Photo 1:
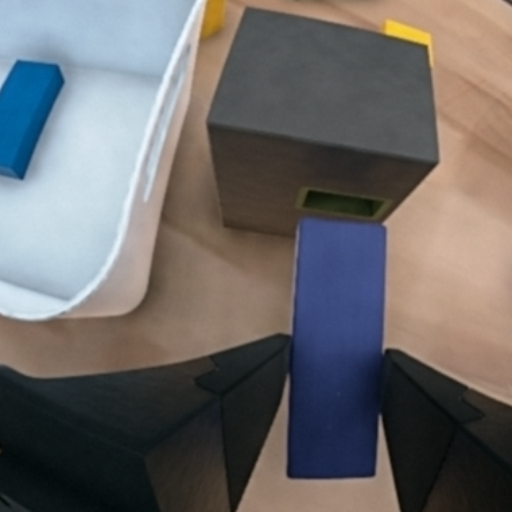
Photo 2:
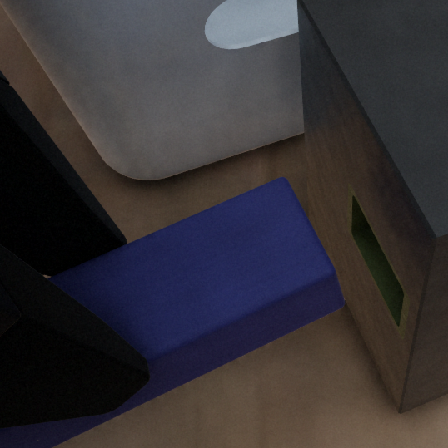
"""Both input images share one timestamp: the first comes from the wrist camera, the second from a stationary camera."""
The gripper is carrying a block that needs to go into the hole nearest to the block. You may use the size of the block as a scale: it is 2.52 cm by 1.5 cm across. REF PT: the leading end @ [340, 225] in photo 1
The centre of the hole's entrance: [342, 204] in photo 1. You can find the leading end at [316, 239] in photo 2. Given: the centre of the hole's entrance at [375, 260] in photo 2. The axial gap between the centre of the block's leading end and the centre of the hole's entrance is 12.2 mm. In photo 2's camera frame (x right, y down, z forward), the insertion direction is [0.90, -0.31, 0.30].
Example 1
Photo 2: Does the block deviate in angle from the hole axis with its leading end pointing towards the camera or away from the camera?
towards

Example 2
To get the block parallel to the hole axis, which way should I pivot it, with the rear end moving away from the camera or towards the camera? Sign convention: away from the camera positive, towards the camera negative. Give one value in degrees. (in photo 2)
-6

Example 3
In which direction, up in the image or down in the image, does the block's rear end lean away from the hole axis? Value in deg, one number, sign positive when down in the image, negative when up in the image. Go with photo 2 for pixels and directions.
6

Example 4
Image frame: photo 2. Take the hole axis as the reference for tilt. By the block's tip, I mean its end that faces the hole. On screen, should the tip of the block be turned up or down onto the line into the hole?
down

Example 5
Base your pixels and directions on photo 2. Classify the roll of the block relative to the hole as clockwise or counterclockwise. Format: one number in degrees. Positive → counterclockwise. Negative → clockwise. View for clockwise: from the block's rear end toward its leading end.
3

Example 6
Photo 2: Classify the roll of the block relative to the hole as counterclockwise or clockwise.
counterclockwise

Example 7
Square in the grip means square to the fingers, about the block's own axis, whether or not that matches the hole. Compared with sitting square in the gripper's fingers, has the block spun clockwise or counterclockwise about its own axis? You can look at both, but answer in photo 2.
clockwise

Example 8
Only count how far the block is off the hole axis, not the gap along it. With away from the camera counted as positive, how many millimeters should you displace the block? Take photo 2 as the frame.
9.0 mm

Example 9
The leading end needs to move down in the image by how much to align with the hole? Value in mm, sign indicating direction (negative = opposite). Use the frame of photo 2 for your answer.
8.0
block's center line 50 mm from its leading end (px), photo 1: [332, 392]
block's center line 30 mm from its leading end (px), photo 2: [170, 306]
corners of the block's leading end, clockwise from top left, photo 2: [284, 172], [336, 270], [348, 307], [299, 214]
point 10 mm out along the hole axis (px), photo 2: [331, 276]
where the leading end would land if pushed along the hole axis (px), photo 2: [373, 220]
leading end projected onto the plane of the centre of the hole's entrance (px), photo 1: [342, 189]

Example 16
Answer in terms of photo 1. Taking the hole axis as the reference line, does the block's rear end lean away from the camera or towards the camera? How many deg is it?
away, 8°

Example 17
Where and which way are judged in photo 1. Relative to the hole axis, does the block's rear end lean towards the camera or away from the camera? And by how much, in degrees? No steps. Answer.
away, 8°
